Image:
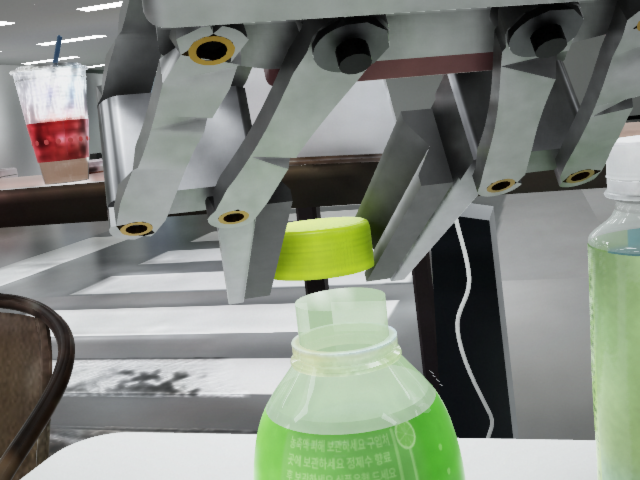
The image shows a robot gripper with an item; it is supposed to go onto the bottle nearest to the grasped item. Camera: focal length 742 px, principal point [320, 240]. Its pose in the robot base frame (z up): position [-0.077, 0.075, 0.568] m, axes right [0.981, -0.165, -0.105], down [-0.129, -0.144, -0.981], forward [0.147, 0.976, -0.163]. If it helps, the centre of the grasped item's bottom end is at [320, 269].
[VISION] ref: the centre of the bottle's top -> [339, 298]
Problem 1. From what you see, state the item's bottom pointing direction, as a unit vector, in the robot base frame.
[0.00, -0.03, -1.00]

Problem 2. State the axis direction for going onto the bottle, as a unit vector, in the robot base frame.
[0.00, 0.00, -1.00]

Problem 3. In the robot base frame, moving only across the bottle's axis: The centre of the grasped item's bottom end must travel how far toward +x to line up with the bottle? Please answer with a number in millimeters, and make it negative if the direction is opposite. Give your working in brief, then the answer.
Move to the right ≈ 4.5 mm, along [0.99, -0.16, 0.00]
Move further from the camera ≈ -1.2 mm, along [0.16, 0.99, 0.00]
x: 4.5 × 0.99 + -1.2 × 0.16 = 4.3 mm
Answer: 4.3

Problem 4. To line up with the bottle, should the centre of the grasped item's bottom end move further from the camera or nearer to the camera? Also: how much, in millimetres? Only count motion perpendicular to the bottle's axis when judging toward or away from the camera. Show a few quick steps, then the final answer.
Bottom at [320, 269], bottle at [339, 298]
Gap along the axis ≈ 8.8 mm
Pushed straight on, it lands at [323, 299]
Its miss has a component of 1.0 px further from the camera
Scale that way ≈ 0.86 px/mm
Offset = 1.0 / 0.86 = 1.2 mm
Answer: 1.2 mm nearer

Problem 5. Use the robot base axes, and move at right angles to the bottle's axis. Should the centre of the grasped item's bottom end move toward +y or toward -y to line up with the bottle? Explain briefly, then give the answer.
Move to the right ≈ 4.5 mm, along [0.99, -0.16, 0.00]
Move further from the camera ≈ -1.2 mm, along [0.16, 0.99, 0.00]
y: 4.5 × -0.16 + -1.2 × 0.99 = -1.9 mm
Answer: -y

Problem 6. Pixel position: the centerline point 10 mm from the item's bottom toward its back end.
[316, 234]

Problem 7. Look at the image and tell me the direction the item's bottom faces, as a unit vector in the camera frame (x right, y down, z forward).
[0.11, 0.99, 0.13]

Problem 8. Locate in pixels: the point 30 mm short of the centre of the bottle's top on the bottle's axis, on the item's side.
[328, 193]

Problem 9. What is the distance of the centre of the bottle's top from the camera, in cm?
21.0 cm

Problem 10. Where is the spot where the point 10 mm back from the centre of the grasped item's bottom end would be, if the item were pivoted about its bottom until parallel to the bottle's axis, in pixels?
[316, 234]
